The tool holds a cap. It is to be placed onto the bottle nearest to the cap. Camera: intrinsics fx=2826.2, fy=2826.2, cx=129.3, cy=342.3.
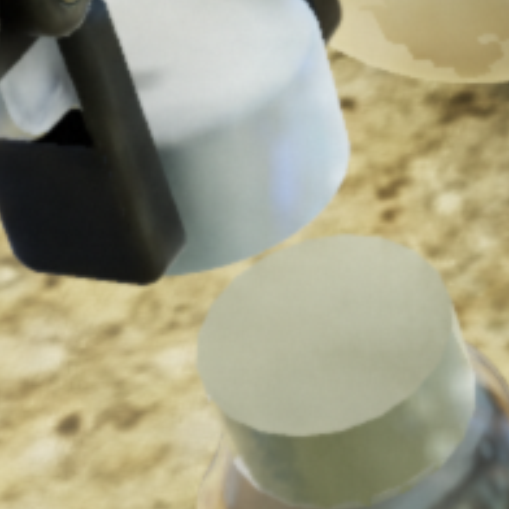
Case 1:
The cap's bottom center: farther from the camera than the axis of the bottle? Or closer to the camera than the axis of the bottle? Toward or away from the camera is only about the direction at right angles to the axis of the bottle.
farther
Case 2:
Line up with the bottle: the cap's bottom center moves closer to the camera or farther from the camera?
closer
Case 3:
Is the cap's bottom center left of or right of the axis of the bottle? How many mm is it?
left, 9.2 mm
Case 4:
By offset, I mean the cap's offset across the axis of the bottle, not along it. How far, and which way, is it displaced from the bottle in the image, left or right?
9.2 mm left
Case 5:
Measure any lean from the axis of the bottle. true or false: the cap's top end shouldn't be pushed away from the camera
true
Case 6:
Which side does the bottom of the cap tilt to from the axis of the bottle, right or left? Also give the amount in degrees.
left, 5.9 degrees
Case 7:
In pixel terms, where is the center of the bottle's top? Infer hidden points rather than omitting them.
[322, 331]
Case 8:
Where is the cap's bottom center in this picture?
[189, 174]
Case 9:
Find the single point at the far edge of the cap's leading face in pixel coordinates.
[157, 88]
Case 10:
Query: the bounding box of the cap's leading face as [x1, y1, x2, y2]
[32, 78, 349, 278]
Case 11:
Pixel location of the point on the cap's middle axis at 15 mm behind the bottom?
[166, 78]
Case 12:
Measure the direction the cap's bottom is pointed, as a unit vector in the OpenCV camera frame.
[0.20, 0.75, 0.63]
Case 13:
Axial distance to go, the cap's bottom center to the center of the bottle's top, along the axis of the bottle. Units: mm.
33.0 mm
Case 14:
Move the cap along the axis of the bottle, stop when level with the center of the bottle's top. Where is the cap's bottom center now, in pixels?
[253, 341]
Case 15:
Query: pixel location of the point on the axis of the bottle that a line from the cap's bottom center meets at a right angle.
[263, 162]
